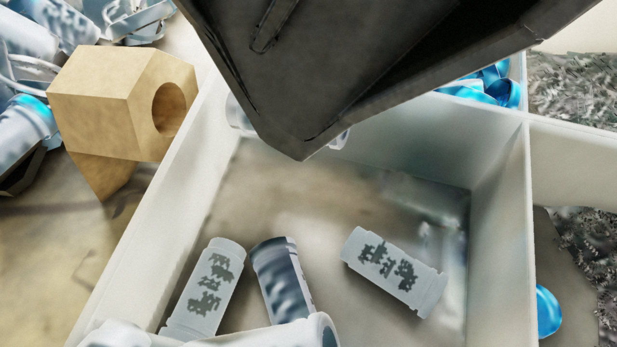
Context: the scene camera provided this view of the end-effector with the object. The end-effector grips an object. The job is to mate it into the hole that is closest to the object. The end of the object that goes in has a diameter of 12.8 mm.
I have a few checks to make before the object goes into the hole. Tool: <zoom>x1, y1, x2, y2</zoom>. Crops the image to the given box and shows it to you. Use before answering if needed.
<zoom>120, 30, 260, 170</zoom>
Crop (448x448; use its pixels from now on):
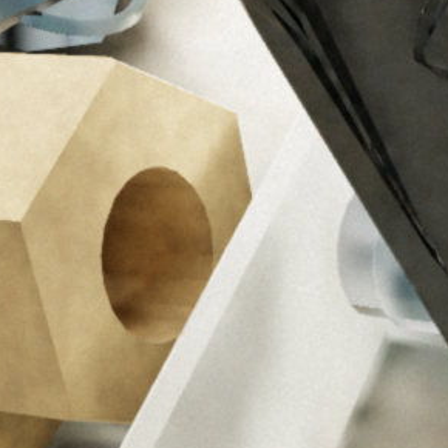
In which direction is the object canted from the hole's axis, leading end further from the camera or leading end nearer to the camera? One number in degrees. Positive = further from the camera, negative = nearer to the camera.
-1
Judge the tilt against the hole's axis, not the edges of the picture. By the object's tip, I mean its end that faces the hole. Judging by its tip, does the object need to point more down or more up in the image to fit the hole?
down
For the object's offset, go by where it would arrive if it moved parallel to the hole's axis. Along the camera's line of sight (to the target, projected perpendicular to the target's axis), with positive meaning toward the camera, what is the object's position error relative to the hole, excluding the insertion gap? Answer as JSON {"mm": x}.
{"mm": -1.2}
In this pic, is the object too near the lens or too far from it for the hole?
Too far
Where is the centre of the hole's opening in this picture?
[160, 256]
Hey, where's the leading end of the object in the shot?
[370, 245]
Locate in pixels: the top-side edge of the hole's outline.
[164, 167]
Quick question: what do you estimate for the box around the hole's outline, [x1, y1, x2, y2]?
[100, 166, 213, 343]
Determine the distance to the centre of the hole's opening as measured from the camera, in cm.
13.0 cm
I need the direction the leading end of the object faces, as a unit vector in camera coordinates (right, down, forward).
[-0.94, -0.16, 0.32]
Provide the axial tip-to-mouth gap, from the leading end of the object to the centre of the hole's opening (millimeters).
19.9 mm
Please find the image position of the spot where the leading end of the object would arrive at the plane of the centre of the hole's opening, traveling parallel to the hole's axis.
[170, 228]
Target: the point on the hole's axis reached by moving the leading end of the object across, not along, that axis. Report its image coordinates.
[361, 275]
